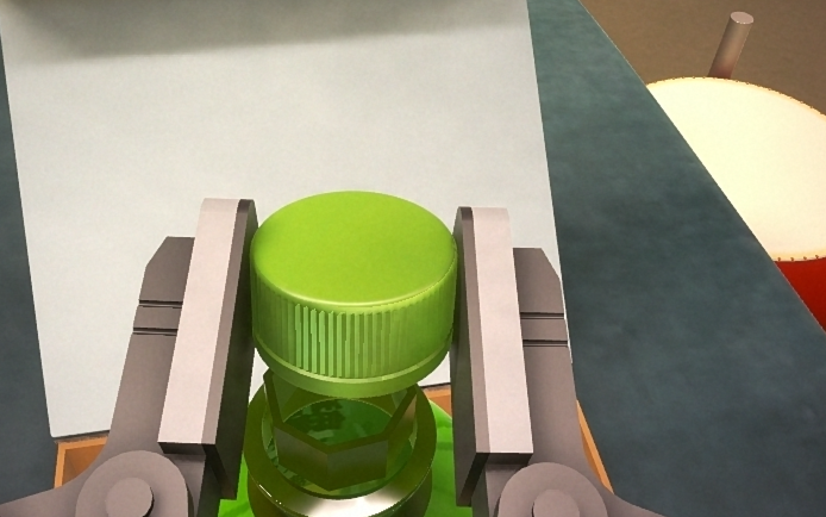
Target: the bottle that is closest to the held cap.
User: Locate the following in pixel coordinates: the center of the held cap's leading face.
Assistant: (353, 326)

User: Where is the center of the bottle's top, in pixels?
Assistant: (339, 384)

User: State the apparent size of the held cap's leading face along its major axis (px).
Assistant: 200

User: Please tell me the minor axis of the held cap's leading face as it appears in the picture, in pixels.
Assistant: 131

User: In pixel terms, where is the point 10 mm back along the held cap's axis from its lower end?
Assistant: (353, 274)

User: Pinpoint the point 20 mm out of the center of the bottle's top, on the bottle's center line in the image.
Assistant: (338, 306)

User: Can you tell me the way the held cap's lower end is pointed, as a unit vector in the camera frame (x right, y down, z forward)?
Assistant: [-0.02, 0.83, 0.56]

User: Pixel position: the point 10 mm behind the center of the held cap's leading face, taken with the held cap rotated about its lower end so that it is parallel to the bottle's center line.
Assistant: (353, 284)

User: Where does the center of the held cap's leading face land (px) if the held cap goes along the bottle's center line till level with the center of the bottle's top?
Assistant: (352, 372)

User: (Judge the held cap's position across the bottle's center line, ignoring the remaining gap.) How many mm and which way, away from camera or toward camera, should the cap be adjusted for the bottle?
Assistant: 2 mm toward the camera.

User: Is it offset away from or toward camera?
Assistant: Away

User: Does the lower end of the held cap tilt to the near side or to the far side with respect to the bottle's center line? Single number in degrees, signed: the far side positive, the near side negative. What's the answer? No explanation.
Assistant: -12

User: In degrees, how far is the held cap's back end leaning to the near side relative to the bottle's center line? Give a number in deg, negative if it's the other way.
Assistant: -12

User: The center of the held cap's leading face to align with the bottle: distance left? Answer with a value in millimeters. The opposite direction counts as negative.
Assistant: +2
